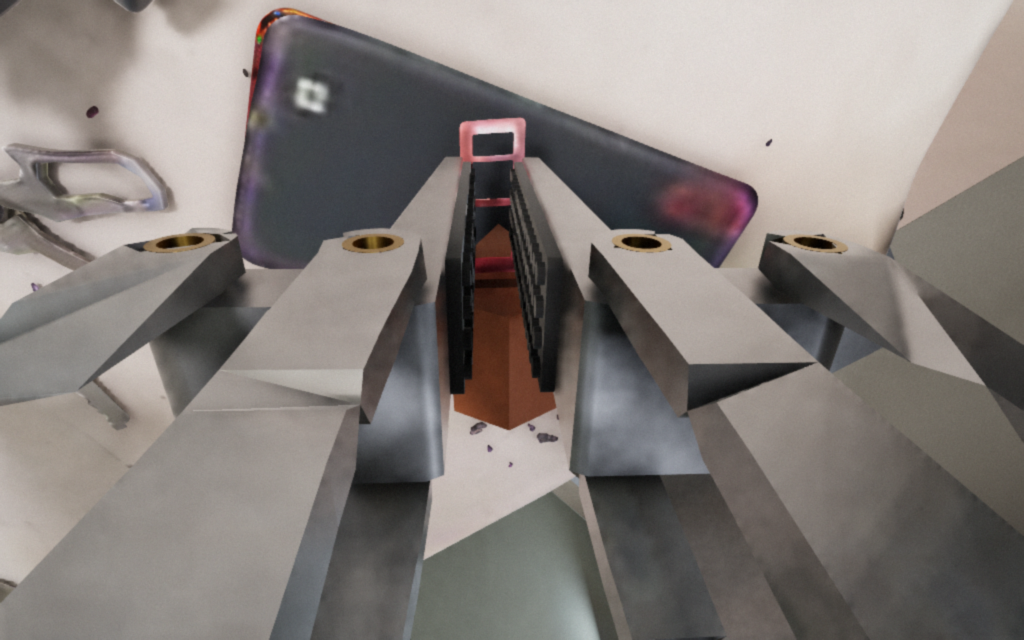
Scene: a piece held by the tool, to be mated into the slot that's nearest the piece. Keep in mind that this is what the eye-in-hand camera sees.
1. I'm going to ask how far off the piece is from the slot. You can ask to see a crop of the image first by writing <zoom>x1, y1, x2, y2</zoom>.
<zoom>400, 110, 640, 350</zoom>
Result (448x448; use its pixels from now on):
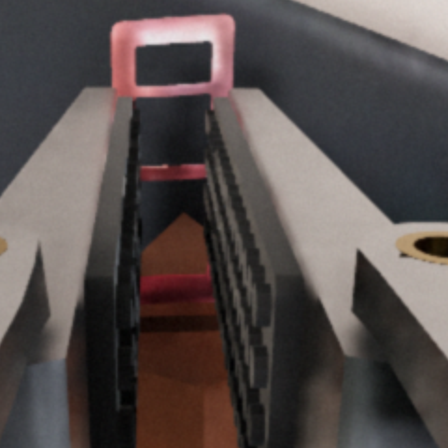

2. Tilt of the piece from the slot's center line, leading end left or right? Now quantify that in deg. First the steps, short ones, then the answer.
Leading end at (170, 304)
30 mm back along its center line: (165, 90)
If it were straight, that would be at (166, 98)
The difference has a component of 1.3 px left
At about 7.58 px/mm, that's 1.3 / 7.58 = 0.2 mm
Its back end leans asin(0.2 / 30) = 0° that way
Answer: 0°

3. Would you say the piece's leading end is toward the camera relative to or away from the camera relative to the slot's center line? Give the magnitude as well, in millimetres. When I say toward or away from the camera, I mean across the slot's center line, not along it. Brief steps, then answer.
Leading end at (170, 304), slot at (196, 323)
Gap along the axis ≈ 2.0 mm
Pushed straight in, it lands at (170, 316)
Its miss has a component of 6.7 px away from the camera
Scale that way ≈ 3.24 px/mm
Offset = 6.7 / 3.24 = 2.1 mm
Answer: away, 2.1 mm

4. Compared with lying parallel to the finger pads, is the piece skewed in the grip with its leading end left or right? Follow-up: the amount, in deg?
right, 1°

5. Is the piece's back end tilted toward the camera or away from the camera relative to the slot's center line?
away

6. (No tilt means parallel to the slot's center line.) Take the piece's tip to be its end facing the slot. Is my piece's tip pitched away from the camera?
No.
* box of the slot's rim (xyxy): [124, 313, 269, 333]
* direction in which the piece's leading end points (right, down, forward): [0.00, 0.92, 0.39]
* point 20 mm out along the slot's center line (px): (196, 192)
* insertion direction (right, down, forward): [-0.01, 0.84, 0.54]
